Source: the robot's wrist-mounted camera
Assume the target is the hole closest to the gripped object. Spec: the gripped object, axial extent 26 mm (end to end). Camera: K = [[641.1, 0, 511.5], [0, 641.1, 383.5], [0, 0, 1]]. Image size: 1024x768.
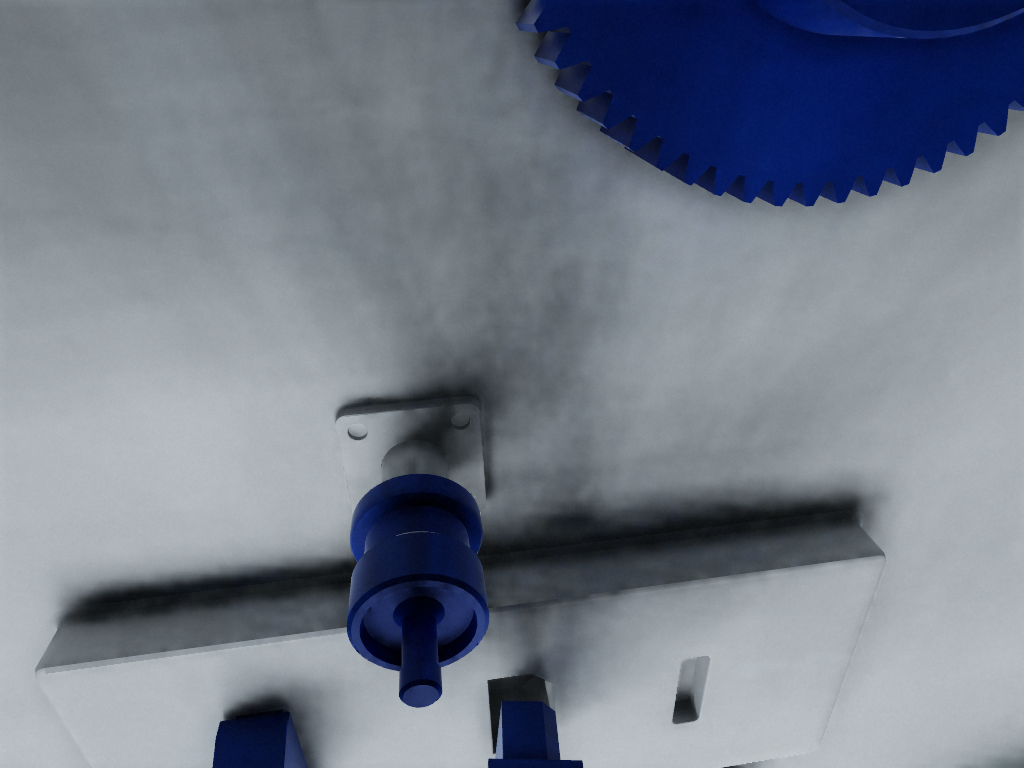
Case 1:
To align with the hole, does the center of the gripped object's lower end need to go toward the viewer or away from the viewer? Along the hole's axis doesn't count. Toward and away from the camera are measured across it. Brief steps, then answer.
Leading end at [524, 739], hole at [520, 713]
Gap along the axis ≈ 3.7 mm
Pushed straight in, it lands at [520, 716]
Its miss has a component of 2.4 px away from the viewer
Scale that way ≈ 3.9 px/mm
Offset = 2.4 / 3.9 = 0.6 mm
So: toward

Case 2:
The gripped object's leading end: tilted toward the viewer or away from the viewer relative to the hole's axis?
away
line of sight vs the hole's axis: 57°
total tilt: 7°
